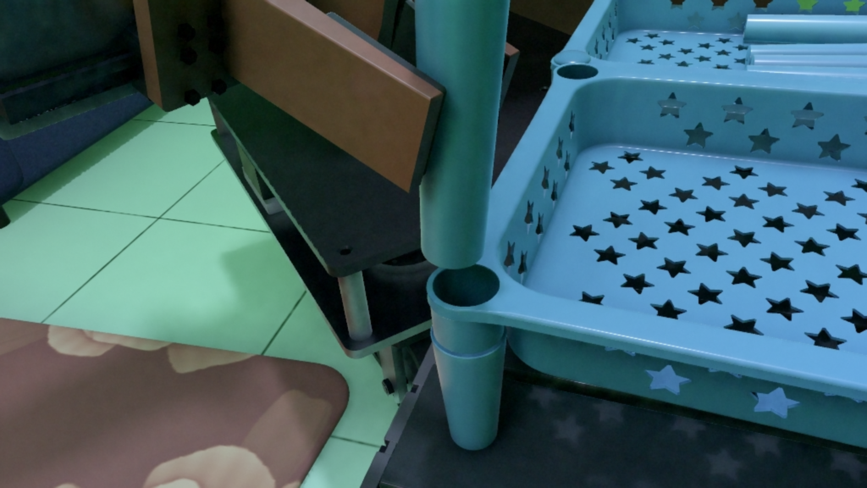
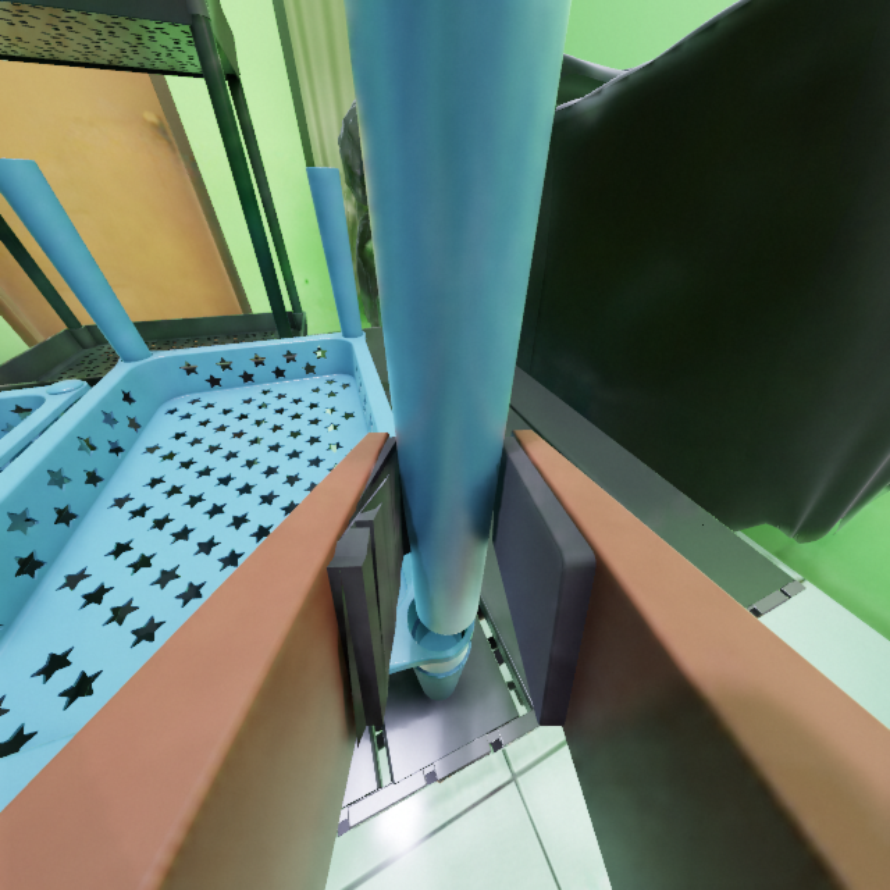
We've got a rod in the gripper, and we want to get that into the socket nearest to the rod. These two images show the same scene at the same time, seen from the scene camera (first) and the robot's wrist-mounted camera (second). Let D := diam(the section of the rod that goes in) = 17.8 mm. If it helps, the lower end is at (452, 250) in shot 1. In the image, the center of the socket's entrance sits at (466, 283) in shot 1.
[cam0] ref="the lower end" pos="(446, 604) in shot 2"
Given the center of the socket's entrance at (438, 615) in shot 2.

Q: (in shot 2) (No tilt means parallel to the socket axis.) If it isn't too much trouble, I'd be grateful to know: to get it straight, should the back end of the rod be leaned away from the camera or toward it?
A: Toward

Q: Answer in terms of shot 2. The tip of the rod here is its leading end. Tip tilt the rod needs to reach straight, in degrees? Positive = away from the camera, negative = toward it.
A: +6°

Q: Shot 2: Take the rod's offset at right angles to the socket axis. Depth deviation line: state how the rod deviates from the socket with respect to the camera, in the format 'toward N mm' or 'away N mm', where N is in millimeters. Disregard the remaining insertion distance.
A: toward 2 mm

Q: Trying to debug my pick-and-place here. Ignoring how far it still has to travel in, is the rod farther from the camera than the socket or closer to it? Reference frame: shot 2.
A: Closer

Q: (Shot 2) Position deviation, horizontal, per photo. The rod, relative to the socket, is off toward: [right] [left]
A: Right

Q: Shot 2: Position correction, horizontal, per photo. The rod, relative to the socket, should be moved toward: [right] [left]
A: Left
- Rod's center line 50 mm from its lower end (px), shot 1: (458, 83)
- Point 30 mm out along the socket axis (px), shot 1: (461, 196)
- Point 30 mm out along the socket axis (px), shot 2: (437, 566)
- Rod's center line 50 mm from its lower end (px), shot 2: (449, 464)
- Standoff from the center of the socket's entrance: 13 mm
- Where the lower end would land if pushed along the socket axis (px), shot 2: (446, 622)
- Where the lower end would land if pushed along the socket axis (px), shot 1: (455, 285)
